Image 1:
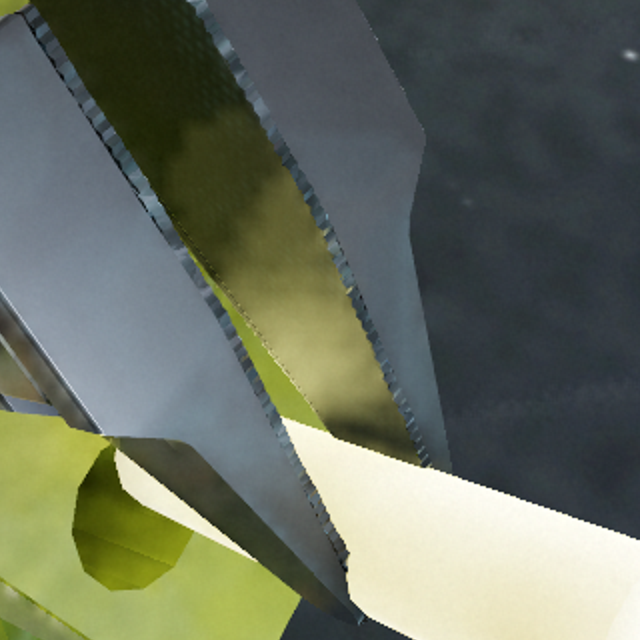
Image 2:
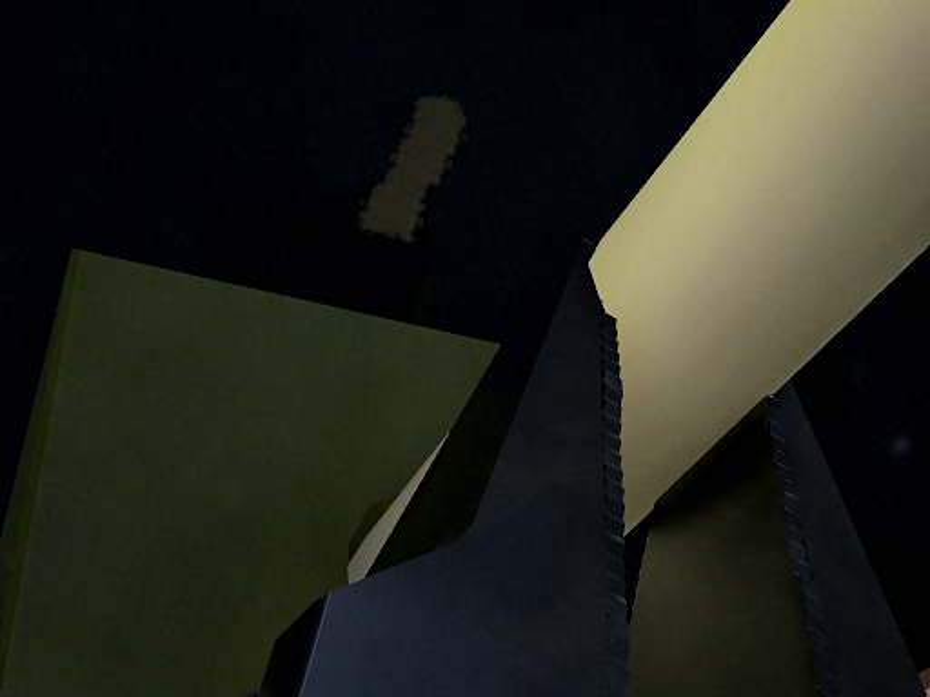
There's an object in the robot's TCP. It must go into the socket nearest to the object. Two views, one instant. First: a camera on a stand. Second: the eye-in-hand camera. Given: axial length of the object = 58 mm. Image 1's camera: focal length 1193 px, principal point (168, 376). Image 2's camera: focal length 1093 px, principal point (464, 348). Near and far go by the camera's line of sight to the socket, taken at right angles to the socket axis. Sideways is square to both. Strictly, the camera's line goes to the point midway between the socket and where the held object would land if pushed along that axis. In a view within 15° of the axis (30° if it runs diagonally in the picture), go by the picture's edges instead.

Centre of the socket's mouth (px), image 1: (139, 510)
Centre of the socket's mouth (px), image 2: (448, 577)
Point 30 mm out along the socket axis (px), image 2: (609, 352)
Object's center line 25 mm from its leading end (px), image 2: (602, 406)
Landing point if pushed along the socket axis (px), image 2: (394, 645)
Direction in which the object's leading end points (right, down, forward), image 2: [-0.48, 0.65, 0.59]
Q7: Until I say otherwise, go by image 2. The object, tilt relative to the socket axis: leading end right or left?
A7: Left
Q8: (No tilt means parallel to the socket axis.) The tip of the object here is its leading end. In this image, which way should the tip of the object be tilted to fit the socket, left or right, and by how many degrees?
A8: Right, 5 degrees
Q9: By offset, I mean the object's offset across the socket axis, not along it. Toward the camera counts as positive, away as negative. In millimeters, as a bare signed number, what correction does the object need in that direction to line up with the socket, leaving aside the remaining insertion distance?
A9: -9.5
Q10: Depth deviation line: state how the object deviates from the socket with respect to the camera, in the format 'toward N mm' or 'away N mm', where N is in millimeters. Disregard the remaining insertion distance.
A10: toward 9.5 mm
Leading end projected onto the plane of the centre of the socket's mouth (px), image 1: (126, 434)
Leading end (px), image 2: (426, 600)
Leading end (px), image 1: (167, 445)
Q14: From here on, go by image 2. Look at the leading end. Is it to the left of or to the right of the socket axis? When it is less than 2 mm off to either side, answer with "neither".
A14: neither
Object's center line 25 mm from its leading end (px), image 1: (328, 512)
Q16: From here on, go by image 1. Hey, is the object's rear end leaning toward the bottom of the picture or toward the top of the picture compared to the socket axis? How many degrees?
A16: Down, 5°
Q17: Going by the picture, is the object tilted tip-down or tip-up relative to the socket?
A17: tip-up
